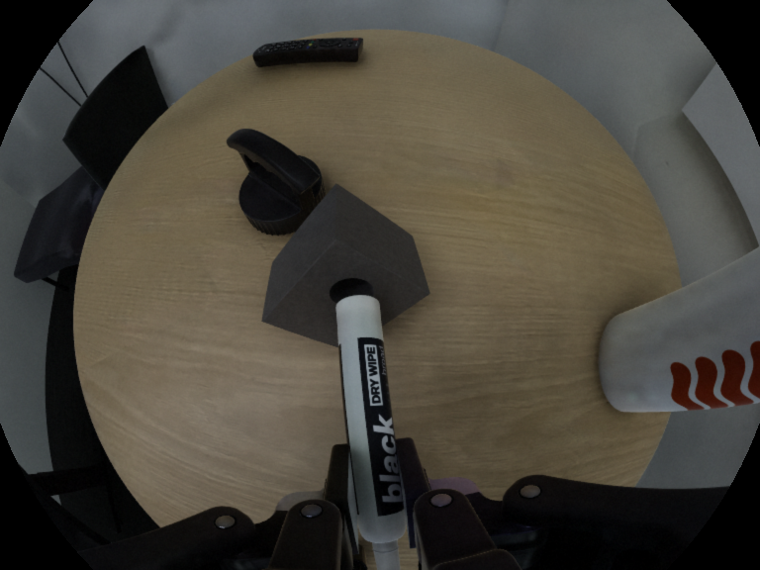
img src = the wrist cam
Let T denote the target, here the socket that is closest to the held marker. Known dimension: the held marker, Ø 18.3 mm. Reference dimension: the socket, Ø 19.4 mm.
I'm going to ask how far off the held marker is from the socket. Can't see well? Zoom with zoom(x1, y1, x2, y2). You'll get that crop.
zoom(230, 260, 460, 490)
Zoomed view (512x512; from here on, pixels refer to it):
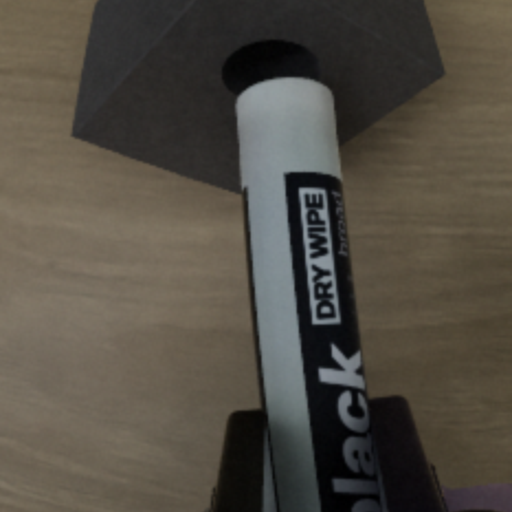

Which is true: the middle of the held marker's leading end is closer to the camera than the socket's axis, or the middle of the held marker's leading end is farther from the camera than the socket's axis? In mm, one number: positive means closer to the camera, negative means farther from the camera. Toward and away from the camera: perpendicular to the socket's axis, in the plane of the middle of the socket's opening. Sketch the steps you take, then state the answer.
Leading end at (284,100), socket at (271,73)
Gap along the axis ≈ 6.9 mm
Pushed straight in, it lands at (282,72)
Its miss has a component of 0.7 px closer to the camera
Scale that way ≈ 3.26 px/mm
Offset = 0.7 / 3.26 = 0.2 mm
Answer: 0.2

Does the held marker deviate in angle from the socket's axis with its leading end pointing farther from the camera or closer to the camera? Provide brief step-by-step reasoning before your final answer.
If it were straight, the held marker would be seen about 53° from end-on
It's seen about 62° from end-on
Its rear end leans 62 - 53 = 9° farther from the camera, so its leading end points closer to the camera
Answer: Closer

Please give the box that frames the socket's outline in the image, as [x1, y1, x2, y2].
[221, 39, 320, 103]

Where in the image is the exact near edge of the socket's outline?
(268,40)

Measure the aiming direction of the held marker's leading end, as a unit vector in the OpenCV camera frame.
[-0.11, -0.85, 0.52]

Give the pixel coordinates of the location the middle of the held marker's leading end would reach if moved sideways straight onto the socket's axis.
(273,101)

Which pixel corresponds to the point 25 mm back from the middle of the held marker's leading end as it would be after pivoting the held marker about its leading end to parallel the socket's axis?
(295,220)

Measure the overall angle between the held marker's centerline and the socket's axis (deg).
9
